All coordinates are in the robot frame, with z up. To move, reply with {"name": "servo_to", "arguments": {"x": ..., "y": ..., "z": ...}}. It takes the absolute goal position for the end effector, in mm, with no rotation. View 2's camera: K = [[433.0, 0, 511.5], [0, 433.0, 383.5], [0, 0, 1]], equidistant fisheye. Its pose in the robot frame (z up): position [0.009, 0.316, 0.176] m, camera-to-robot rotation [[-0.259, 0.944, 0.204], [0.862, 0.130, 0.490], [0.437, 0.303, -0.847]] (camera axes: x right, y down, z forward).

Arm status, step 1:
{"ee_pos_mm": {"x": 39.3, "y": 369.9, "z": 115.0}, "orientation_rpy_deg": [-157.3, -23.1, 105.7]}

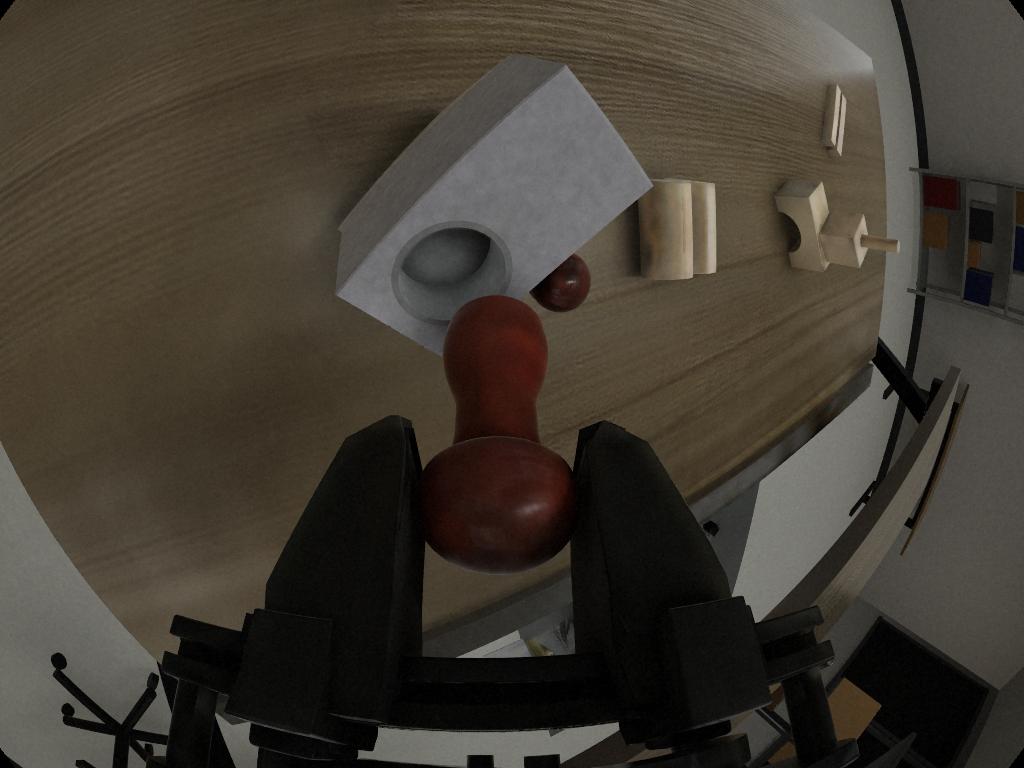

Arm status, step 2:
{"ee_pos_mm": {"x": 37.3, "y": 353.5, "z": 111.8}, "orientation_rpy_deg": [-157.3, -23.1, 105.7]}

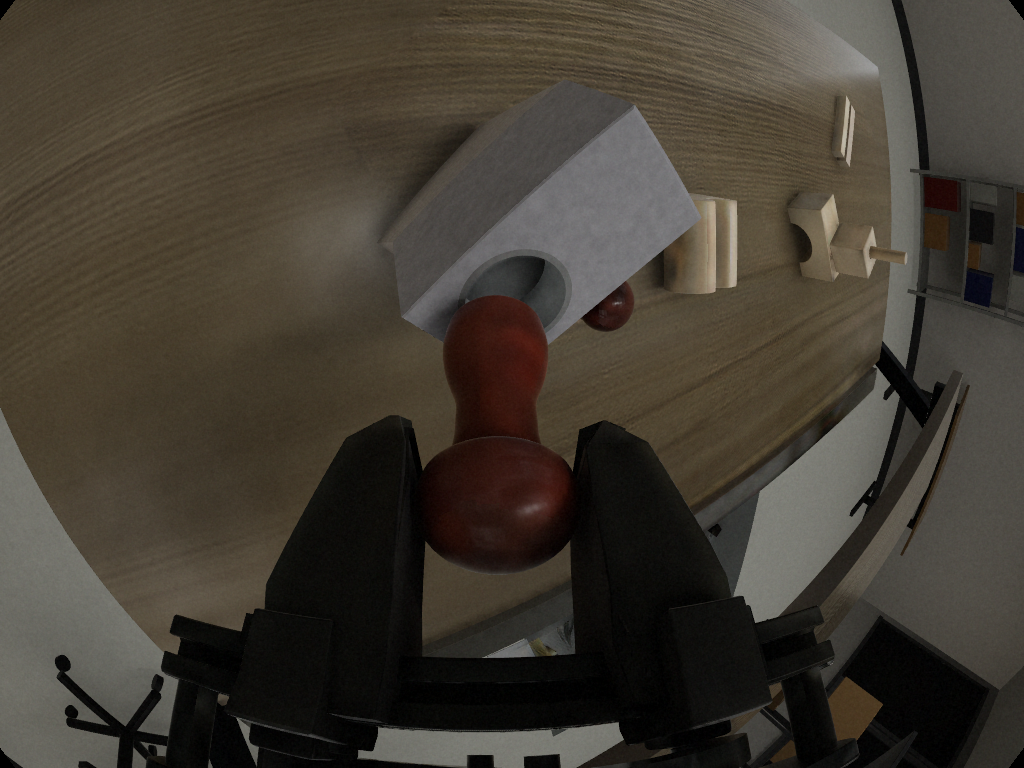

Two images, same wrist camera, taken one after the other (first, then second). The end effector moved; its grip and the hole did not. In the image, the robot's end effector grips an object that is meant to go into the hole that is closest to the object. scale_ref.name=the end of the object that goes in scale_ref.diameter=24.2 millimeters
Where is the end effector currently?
{"x": 37.3, "y": 353.5, "z": 111.8}
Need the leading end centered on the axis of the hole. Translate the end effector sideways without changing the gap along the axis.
{"name": "servo_to", "arguments": {"x": 30.5, "y": 357.1, "z": 115.3}}
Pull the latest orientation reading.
[-157.3, -23.1, 105.7]
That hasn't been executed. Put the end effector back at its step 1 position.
{"name": "servo_to", "arguments": {"x": 39.3, "y": 369.9, "z": 115.0}}
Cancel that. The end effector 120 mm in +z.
{"name": "servo_to", "arguments": {"x": 37.3, "y": 353.5, "z": 231.8}}
